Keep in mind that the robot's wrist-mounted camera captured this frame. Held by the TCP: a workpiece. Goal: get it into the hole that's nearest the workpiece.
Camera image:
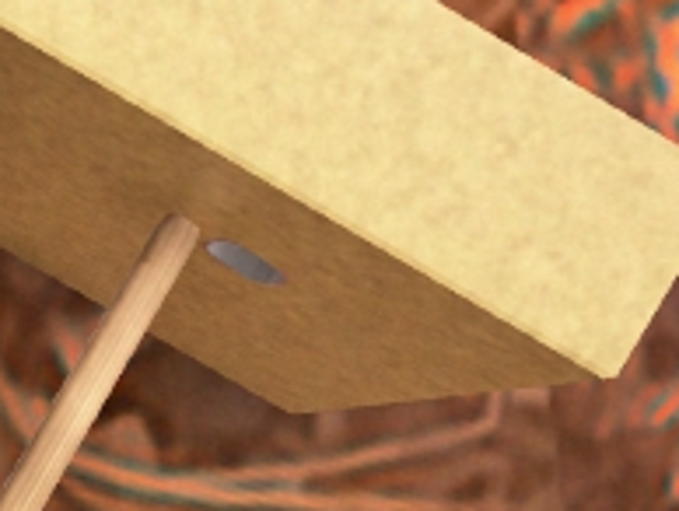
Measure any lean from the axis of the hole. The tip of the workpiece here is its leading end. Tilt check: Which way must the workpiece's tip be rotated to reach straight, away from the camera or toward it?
The tip must be rotated 3.8° toward the camera.

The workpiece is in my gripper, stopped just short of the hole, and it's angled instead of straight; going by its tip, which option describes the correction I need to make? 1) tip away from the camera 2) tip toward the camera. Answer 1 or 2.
2

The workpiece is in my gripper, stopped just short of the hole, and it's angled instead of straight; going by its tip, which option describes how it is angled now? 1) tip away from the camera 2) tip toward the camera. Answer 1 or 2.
1

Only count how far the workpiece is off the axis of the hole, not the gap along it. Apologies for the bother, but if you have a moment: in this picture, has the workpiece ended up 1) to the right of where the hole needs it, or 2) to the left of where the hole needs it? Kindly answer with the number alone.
2

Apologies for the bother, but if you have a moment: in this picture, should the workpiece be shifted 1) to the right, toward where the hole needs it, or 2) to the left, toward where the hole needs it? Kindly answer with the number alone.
1

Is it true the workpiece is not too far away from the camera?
Yes

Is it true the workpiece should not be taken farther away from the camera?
No

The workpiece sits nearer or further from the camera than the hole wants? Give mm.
Nearer, 5.8 mm.
